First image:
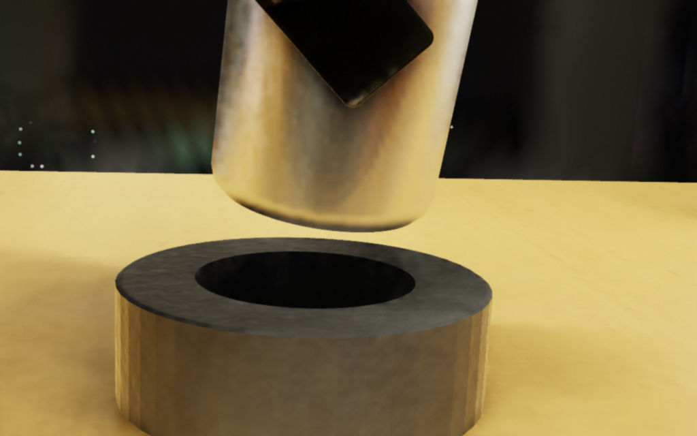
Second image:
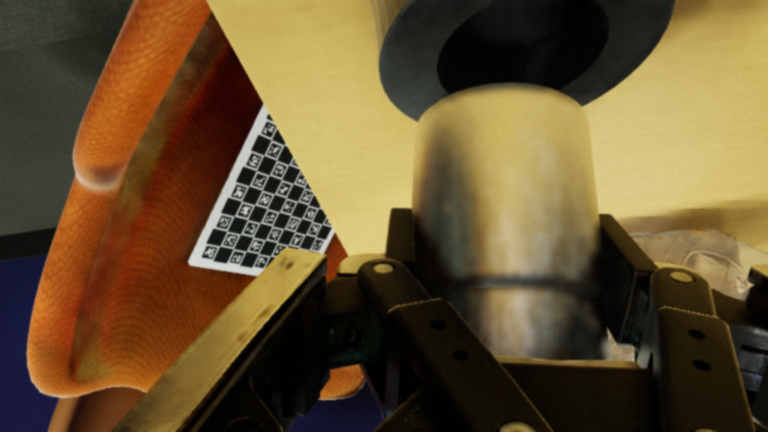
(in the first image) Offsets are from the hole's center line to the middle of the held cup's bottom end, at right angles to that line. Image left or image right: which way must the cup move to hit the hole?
Image left
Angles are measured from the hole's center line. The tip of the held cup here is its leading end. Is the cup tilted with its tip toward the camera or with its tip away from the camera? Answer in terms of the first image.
It's tilted 8° with its tip away from the camera.
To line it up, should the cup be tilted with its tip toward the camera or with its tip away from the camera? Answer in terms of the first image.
Tilt it 8° with its tip toward the camera.
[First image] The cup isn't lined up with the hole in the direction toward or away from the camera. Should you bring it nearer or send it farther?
Farther
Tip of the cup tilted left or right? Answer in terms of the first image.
Left
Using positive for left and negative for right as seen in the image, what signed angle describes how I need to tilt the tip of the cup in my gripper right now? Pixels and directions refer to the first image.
-7°
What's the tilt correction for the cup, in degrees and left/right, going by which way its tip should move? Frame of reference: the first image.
7° right
